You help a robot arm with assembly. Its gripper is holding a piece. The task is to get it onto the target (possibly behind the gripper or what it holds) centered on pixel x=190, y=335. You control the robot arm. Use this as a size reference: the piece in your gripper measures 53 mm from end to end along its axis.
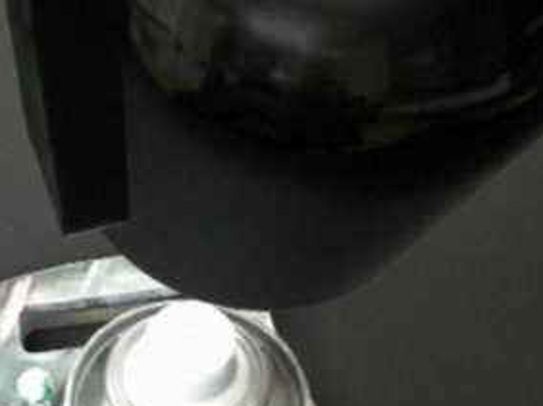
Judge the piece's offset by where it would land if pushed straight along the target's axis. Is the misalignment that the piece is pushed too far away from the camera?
Yes
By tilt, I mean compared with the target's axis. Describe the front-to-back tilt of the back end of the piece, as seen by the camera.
Leaning toward the camera
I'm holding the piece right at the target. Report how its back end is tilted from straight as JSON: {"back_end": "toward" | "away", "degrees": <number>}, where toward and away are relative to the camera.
{"back_end": "toward", "degrees": 18}
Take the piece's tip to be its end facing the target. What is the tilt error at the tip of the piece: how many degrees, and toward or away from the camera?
18° away from the camera
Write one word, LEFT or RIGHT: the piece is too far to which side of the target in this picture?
RIGHT
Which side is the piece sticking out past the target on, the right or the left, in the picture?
right
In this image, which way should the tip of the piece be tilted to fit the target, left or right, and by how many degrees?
Right, 8 degrees
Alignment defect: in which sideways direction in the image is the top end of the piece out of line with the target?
Right
